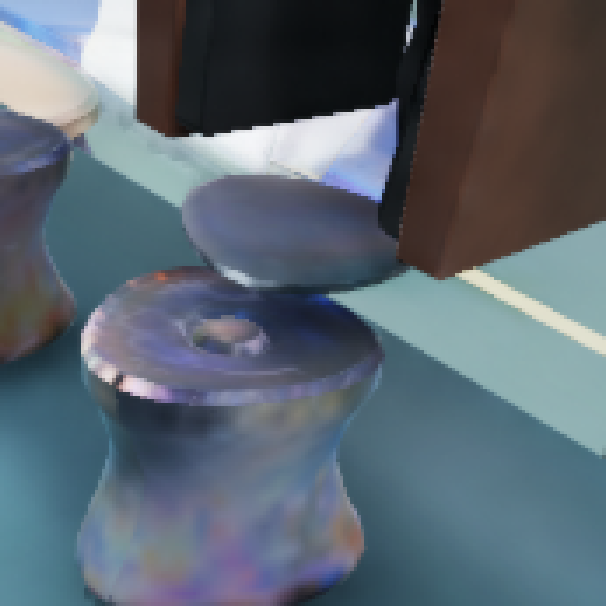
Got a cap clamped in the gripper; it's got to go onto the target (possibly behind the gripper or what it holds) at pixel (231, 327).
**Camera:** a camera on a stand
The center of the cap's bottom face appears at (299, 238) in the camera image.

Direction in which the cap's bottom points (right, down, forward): [-0.22, 0.84, 0.50]
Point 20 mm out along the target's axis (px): (246, 77)
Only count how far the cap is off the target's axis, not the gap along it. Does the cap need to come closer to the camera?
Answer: Yes.
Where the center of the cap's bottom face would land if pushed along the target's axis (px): (294, 299)
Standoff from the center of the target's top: 5.6 mm
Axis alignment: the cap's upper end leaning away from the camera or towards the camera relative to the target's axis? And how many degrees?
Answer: 3° towards
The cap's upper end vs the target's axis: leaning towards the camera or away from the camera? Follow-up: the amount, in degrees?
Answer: 3° towards
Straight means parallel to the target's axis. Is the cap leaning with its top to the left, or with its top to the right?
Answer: Top to the right
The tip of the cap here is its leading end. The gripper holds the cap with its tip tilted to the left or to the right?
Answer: The tip is tilted to the left.
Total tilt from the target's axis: 3°
